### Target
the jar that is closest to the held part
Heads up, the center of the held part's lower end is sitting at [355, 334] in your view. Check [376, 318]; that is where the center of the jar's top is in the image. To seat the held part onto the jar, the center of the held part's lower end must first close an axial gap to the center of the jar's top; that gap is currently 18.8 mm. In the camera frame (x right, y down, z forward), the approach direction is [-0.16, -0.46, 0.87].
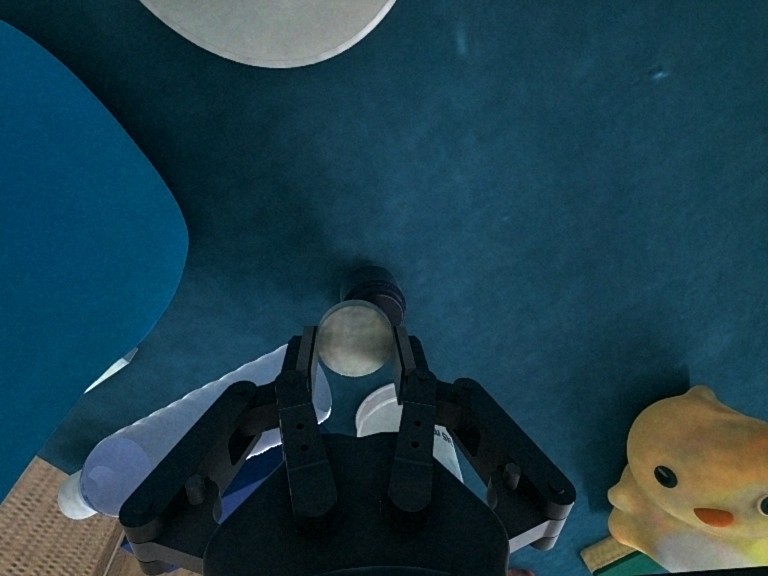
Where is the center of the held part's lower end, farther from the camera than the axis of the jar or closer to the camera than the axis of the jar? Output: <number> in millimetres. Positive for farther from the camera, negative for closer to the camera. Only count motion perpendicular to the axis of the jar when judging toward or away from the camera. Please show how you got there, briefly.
Leading end at [355, 334], jar at [376, 318]
Gap along the axis ≈ 18.8 mm
Pushed straight on, it lands at [351, 316]
Its miss has a component of 7.8 px closer to the camera
Scale that way ≈ 1.43 px/mm
Offset = 7.8 / 1.43 = 5.5 mm
=> -5.5
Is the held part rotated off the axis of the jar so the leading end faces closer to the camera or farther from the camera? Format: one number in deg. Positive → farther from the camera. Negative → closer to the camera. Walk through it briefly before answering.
Leading end at [355, 334]
10 mm back along its center line: [355, 342]
If it were straight, that would be at [356, 345]
The difference has a component of 3.3 px closer to the camera
At about 1.57 px/mm, that's 3.3 / 1.57 = 2.1 mm
Its back end leans asin(2.1 / 10) = 12° that way, so its leading end points farther from the camera
=> 12
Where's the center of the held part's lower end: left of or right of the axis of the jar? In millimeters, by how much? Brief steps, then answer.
Leading end at [355, 334], jar at [376, 318]
Gap along the axis ≈ 18.8 mm
Pushed straight on, it lands at [351, 316]
Its miss has a component of 23.9 px left
Scale that way ≈ 1.7 px/mm
Offset = 23.9 / 1.7 = 14.1 mm
=> 14.1 mm left
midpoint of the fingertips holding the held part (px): [355, 346]
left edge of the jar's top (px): [348, 325]
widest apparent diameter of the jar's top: 58 px
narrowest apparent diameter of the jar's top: 48 px
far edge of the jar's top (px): [381, 341]
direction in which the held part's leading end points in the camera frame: [-0.09, -0.27, 0.96]
